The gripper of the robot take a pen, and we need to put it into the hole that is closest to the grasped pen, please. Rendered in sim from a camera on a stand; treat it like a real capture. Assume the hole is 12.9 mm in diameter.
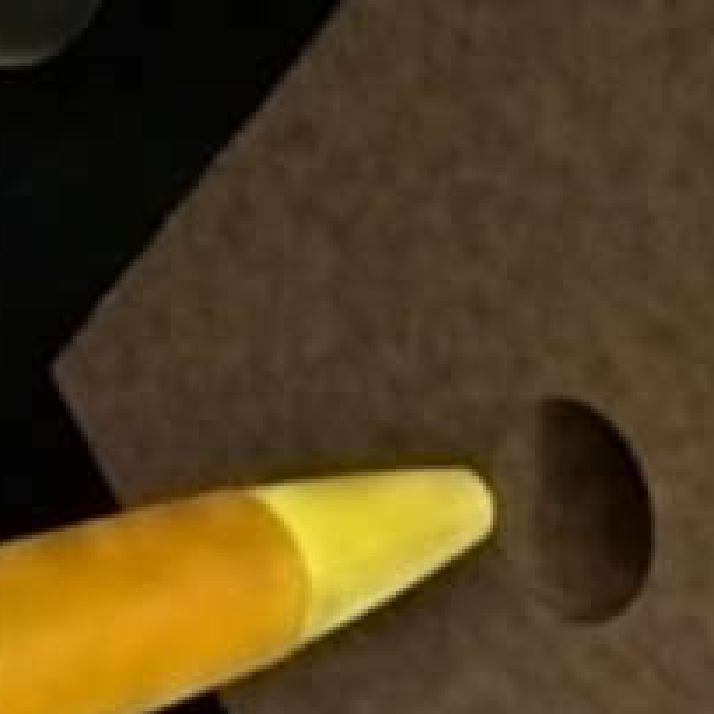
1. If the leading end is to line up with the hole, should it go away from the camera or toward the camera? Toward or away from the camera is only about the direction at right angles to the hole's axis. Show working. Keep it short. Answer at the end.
Leading end at (471, 503), hole at (571, 512)
Gap along the axis ≈ 2.8 mm
Pushed straight in, it lands at (506, 495)
Its miss has a component of 58.4 px away from the camera
Scale that way ≈ 11.9 px/mm
Offset = 58.4 / 11.9 = 4.9 mm
Answer: Toward
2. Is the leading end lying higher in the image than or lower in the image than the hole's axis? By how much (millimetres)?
Higher, 1.7 mm
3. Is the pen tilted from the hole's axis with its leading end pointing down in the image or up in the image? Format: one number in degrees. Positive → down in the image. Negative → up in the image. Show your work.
Leading end at (471, 503)
20 mm back along its center line: (186, 596)
If it were straight, that would be at (187, 568)
The difference has a component of 26.8 px down in the image
At about 19.34 px/mm, that's 26.8 / 19.34 = 1.4 mm
Its rear end leans asin(1.4 / 20) = 4° that way, so its leading end points up in the image
Answer: -4
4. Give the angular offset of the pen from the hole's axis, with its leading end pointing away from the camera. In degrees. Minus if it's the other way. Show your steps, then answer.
If it were straight, the pen would be seen about 49° from end-on
It's seen about 51° from end-on
Its rear end leans 51 - 49 = 2° away from the camera, so its leading end points toward the camera
Answer: -2
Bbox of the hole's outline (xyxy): [492, 397, 653, 624]
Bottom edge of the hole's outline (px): (598, 624)
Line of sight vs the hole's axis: 47°
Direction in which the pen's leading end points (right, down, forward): [0.66, -0.32, 0.68]
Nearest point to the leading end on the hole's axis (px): (535, 520)
